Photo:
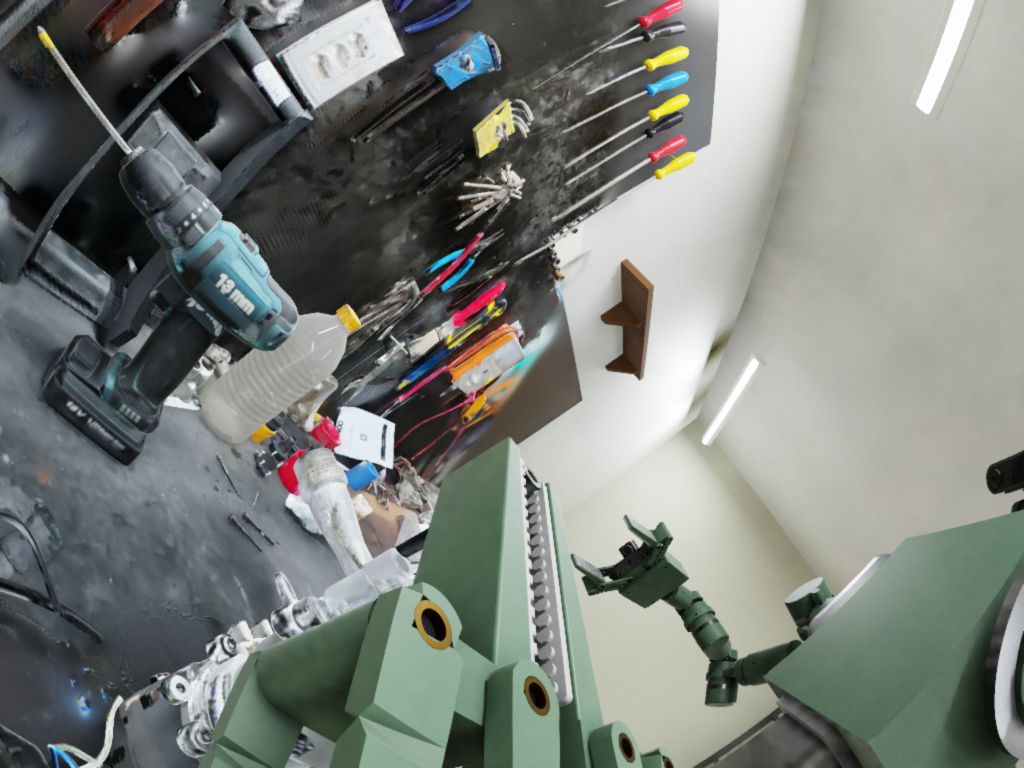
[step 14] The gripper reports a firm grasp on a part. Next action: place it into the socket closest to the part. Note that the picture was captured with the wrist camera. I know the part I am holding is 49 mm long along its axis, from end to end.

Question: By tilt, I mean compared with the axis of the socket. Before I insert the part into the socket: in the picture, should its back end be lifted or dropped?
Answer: Lifted
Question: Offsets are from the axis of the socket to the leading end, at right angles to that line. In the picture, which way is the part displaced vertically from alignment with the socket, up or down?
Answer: Up
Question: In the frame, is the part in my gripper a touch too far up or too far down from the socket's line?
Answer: up
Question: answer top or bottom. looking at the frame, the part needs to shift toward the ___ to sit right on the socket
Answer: bottom
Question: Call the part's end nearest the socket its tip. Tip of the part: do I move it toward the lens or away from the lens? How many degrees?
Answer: Toward the lens, 15°
